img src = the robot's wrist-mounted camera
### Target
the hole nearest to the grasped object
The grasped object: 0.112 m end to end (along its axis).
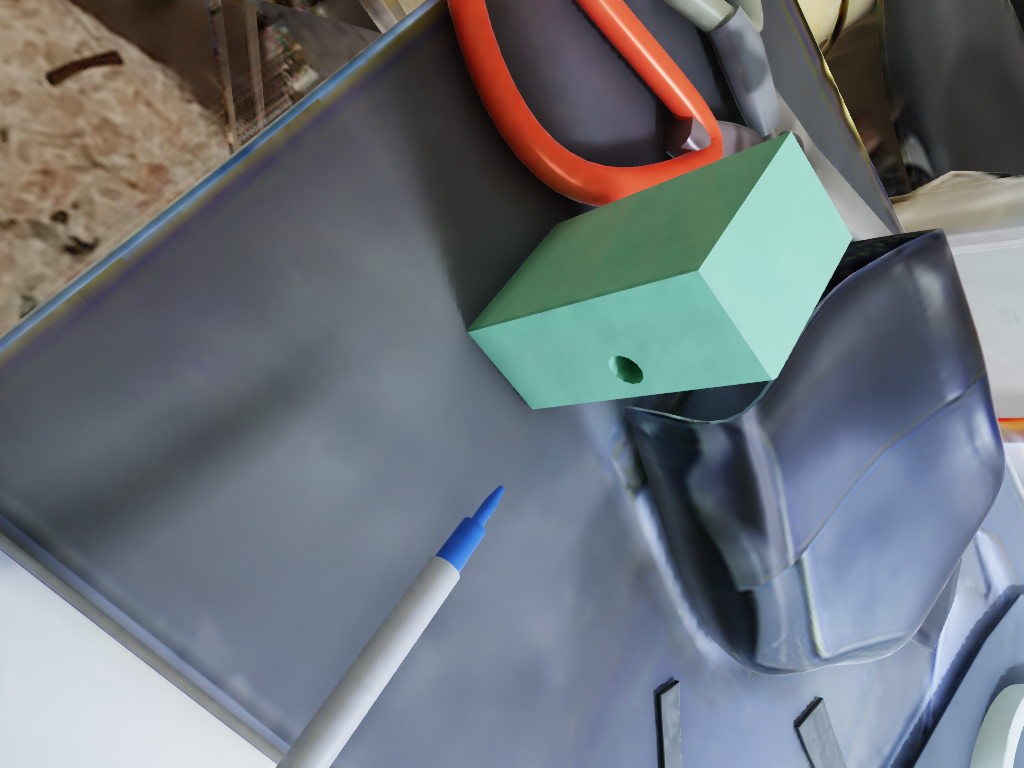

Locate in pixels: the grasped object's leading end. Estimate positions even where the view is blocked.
(501, 488)
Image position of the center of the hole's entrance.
(625, 369)
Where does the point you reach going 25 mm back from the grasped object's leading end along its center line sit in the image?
(418, 604)
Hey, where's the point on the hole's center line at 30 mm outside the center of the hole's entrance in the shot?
(544, 491)
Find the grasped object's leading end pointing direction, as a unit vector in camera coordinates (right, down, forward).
[0.49, -0.62, 0.62]
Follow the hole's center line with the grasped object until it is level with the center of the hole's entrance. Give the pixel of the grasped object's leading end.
(597, 353)
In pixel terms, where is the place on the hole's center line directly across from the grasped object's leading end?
(532, 507)
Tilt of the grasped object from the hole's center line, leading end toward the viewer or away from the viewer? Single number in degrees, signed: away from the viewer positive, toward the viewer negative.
9.1
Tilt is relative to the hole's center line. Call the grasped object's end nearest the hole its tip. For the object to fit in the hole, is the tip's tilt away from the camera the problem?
Yes
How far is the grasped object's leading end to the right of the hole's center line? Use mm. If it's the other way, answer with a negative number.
-6
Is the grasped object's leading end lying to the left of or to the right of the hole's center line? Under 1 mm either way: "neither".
Left
